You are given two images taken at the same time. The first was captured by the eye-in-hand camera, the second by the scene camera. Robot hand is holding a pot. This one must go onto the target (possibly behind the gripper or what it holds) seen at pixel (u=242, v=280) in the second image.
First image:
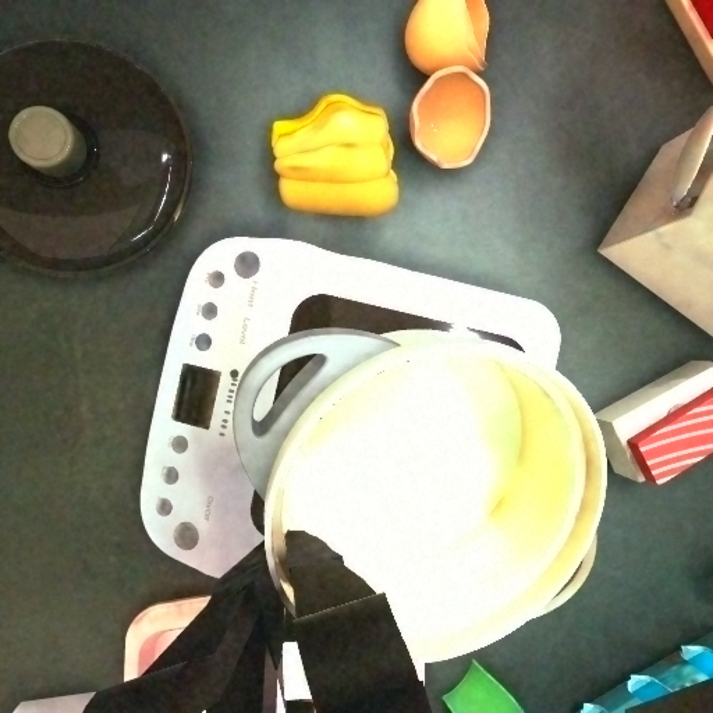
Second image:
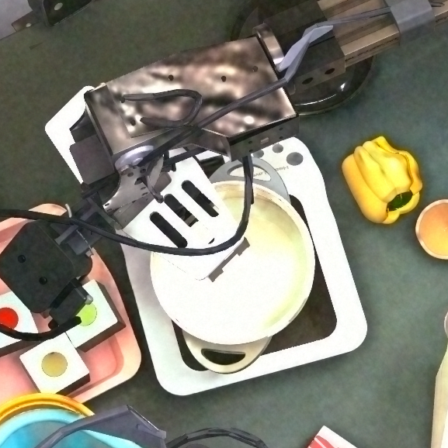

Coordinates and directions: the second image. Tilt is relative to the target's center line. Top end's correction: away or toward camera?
away

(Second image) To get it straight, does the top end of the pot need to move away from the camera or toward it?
Away

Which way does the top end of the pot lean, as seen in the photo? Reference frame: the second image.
Left

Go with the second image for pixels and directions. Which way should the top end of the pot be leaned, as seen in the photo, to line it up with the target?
Right

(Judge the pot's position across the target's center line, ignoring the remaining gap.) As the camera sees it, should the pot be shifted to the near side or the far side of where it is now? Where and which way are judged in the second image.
the near side

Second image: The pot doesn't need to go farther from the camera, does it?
No, it doesn't.

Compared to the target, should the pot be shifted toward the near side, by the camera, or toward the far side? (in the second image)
Toward the near side, 1.3 mm.
